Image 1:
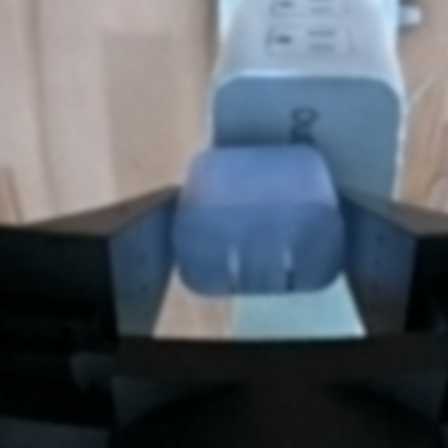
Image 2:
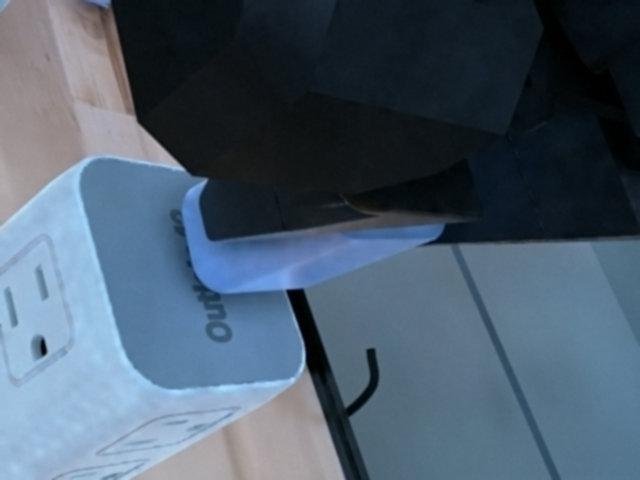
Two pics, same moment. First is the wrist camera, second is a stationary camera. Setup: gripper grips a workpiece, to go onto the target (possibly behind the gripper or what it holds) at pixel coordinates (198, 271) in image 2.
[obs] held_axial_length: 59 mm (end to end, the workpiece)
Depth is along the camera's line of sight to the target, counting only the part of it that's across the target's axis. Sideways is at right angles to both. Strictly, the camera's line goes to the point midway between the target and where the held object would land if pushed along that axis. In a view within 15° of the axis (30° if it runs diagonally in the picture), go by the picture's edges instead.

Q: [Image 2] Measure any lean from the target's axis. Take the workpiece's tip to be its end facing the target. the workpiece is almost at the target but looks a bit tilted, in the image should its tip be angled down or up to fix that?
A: its tip should be angled down.
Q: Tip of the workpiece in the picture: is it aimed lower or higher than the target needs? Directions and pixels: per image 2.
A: higher
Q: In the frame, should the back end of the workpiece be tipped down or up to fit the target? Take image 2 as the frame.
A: up
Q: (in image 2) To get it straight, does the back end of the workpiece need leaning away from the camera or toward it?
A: Away from the camera
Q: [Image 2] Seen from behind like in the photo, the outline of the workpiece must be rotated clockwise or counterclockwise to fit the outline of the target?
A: clockwise
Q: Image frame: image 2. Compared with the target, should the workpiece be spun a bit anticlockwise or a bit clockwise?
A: clockwise
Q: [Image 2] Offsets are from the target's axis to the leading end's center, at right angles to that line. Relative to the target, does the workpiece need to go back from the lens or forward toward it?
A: Forward toward the lens, 15.7 mm.
